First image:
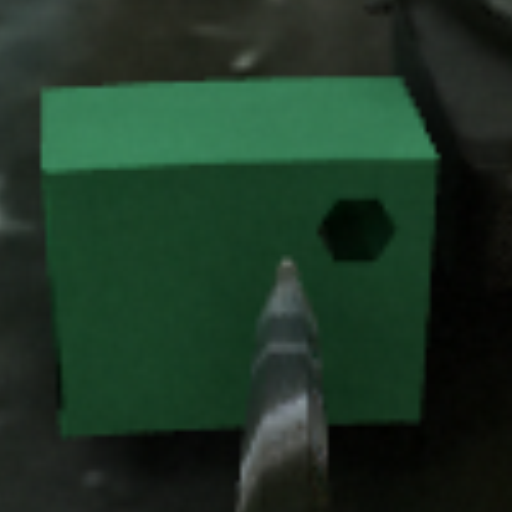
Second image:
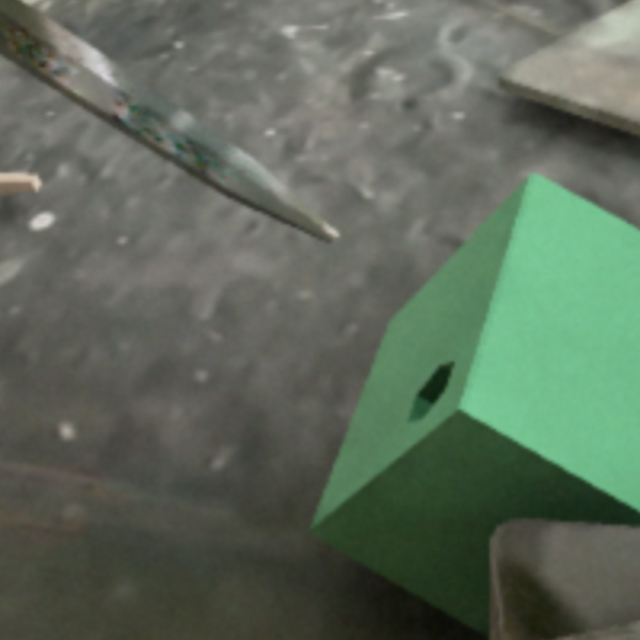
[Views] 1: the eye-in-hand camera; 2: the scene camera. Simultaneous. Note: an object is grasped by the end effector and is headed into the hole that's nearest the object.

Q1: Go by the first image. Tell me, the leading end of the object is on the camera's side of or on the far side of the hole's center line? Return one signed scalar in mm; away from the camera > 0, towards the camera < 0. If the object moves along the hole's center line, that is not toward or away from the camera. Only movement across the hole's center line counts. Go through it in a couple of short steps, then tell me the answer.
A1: The first image: leading end at (287, 264), hole at (356, 230)
The second image: leading end at (335, 239), hole at (430, 392)
Let g be the gap along the axis, d the offset away from the first image's camera, and s the offset to the right in the first image
s ≈ -7.1 mm
In the first image it looks 1.1 mm out along the axis: 0.43 g + 0.9 d + 0.04 s = 1.1
In the second image it looks 16.4 mm out along the axis: 0.96 g + 0.13 d - 0.23 s = 16.4
Solving: g = 16.2 mm, d = -6.2 mm
So: -6.2

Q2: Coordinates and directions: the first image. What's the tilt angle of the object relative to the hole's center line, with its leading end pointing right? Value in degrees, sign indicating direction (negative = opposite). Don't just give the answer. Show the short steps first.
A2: Leading end at (287, 264)
30 mm back along its center line: (288, 432)
If it were straight, that would be at (328, 428)
The difference has a component of 39.6 px left
At about 13.26 px/mm, that's 39.6 / 13.26 = 3.0 mm
Its rear end leans asin(3.0 / 30) = 6° that way, so its leading end points right
So: 6
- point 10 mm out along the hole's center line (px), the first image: (371, 273)
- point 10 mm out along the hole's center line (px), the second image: (345, 344)
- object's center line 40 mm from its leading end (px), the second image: (27, 41)
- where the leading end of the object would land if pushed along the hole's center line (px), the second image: (471, 315)
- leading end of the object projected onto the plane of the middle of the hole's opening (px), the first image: (269, 196)
